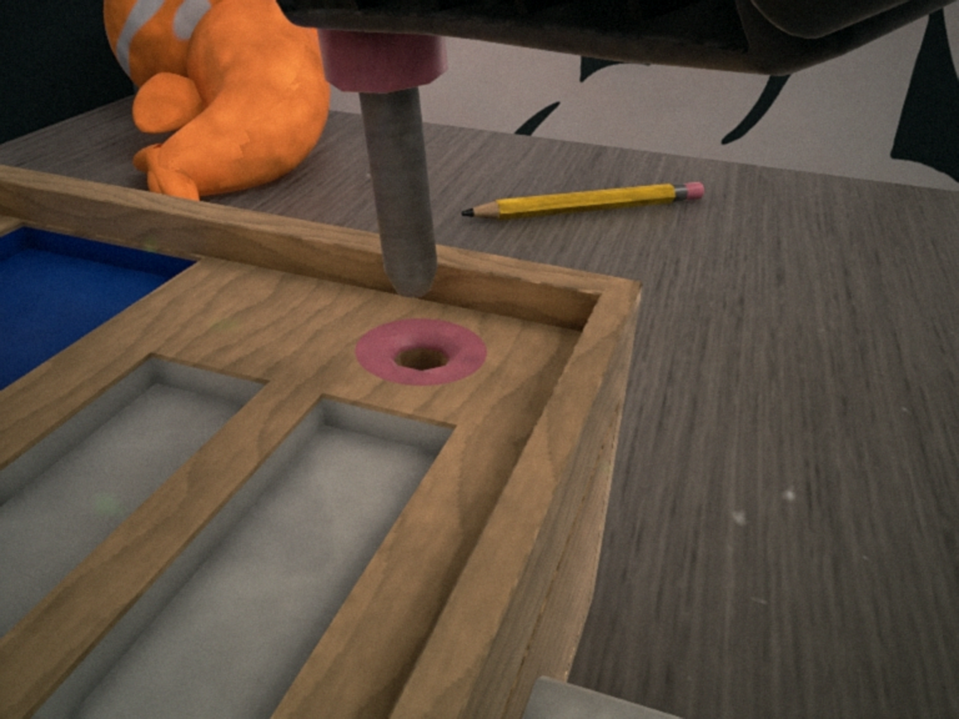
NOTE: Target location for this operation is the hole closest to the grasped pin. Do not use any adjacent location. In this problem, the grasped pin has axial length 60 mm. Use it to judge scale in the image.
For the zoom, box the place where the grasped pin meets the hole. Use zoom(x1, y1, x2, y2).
zoom(160, 140, 540, 520)
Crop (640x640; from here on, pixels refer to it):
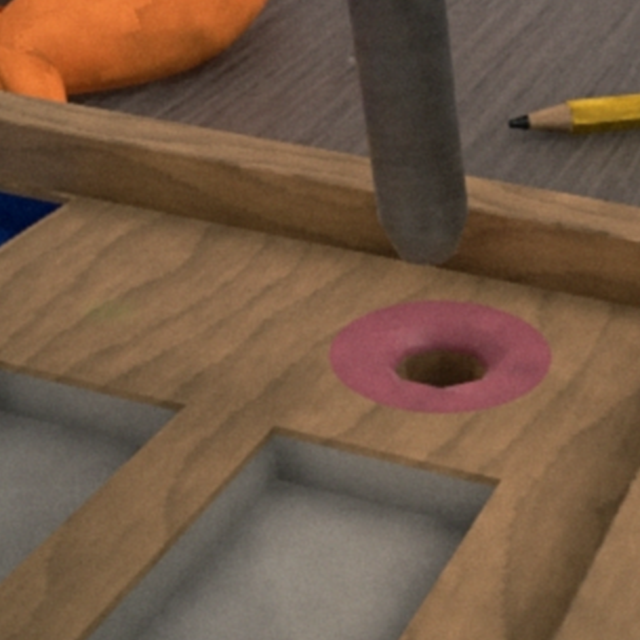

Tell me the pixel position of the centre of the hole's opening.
(441, 353)

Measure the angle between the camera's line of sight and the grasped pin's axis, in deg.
62.5°

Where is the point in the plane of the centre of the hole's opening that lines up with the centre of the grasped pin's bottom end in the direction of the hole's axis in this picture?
(427, 392)

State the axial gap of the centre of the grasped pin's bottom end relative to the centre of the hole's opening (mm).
14.7 mm

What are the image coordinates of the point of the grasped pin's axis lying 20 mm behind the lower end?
(401, 41)

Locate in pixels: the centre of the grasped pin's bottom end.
(428, 254)

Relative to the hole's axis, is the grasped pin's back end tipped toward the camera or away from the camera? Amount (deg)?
toward, 1.0°

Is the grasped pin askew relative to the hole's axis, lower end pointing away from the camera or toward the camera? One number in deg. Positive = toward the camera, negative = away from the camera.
-1.0

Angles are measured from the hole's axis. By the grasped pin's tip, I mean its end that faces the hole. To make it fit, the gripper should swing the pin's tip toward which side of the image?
Left

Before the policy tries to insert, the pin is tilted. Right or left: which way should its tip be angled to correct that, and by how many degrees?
Left, 6.8 degrees

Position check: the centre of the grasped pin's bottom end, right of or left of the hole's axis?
left

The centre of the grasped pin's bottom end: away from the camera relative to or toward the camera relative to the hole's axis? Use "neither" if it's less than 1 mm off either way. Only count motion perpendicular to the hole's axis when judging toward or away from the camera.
toward

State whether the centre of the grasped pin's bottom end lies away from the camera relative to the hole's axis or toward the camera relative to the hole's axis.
toward

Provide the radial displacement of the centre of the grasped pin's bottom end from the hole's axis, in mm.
7.4 mm
